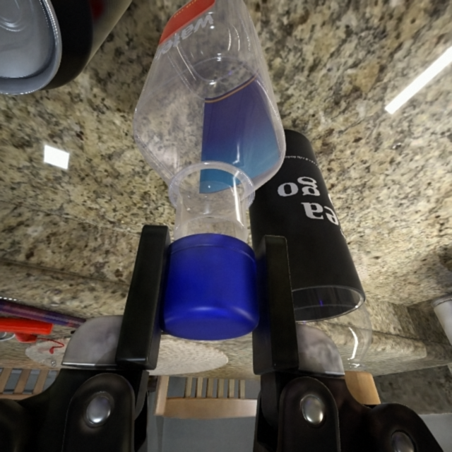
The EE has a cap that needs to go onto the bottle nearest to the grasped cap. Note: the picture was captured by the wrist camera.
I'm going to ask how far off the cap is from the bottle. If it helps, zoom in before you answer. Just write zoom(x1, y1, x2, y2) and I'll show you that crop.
zoom(120, 160, 290, 330)
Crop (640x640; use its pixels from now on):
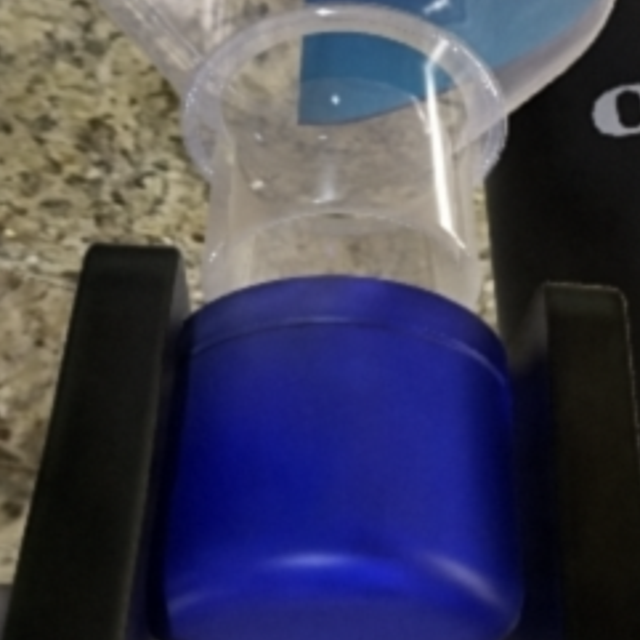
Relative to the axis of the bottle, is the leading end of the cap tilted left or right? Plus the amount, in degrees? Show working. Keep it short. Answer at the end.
Leading end at (337, 371)
20 mm back along its center line: (331, 596)
If it were straight, that would be at (333, 595)
The difference has a component of 1.7 px left
At about 12.84 px/mm, that's 1.7 / 12.84 = 0.1 mm
Its back end leans asin(0.1 / 20) = 0° that way
Final answer: 0°
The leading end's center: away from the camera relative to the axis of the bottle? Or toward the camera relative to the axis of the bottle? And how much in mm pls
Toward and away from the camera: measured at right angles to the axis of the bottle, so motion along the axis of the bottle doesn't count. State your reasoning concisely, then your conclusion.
Leading end at (337, 371), bottle at (341, 289)
Gap along the axis ≈ 5.9 mm
Pushed straight on, it lands at (338, 316)
Its miss has a component of 27.1 px away from the camera
Scale that way ≈ 6.09 px/mm
Offset = 27.1 / 6.09 = 4.4 mm
Final answer: 4.4 mm away
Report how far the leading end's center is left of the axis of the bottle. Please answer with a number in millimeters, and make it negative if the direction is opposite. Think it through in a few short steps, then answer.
Leading end at (337, 371), bottle at (341, 289)
Gap along the axis ≈ 5.9 mm
Pushed straight on, it lands at (338, 316)
Its miss has a component of 2.3 px left
Scale that way ≈ 10.87 px/mm
Offset = 2.3 / 10.87 = 0.2 mm
Final answer: 0.2
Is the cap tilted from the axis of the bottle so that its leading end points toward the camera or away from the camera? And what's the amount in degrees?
0°
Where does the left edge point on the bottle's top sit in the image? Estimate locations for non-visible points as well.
(199, 287)
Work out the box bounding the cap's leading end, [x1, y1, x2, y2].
[165, 272, 507, 445]
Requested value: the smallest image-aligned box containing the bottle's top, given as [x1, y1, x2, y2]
[200, 199, 481, 360]
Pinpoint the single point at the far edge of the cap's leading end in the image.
(336, 445)
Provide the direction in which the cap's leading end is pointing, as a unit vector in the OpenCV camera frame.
[-0.01, -0.80, 0.60]
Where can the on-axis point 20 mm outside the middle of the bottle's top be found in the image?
(337, 501)
